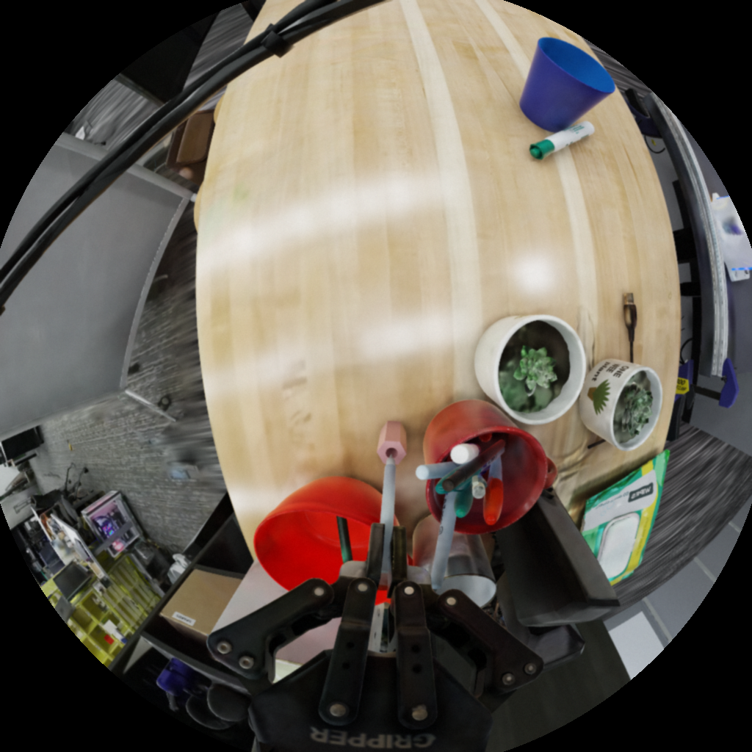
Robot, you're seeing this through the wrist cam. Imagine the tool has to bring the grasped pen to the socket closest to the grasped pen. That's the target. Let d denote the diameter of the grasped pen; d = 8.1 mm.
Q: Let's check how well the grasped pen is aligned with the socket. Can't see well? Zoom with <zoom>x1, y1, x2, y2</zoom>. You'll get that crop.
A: <zoom>330, 410, 430, 510</zoom>
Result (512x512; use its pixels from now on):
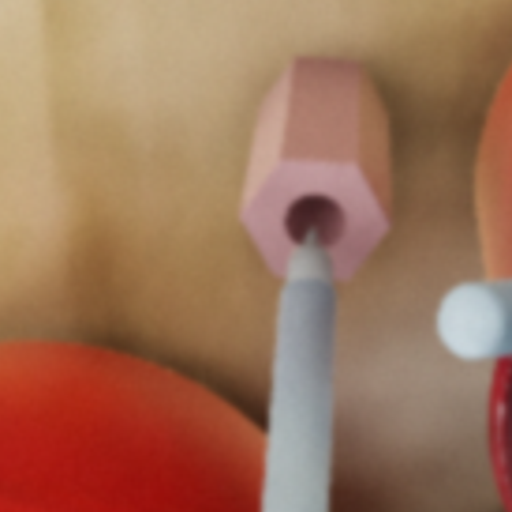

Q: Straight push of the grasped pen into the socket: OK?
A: No. Swing the grasped pen's rear end 18° toward the camera, pivoting on its leading end. Then guide it straight in.
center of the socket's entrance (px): (315, 222)
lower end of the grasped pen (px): (313, 227)
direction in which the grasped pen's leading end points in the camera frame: [0.08, -0.48, 0.87]
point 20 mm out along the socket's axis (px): (309, 287)
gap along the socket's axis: 1.4 mm
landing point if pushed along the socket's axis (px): (313, 222)
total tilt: 18°
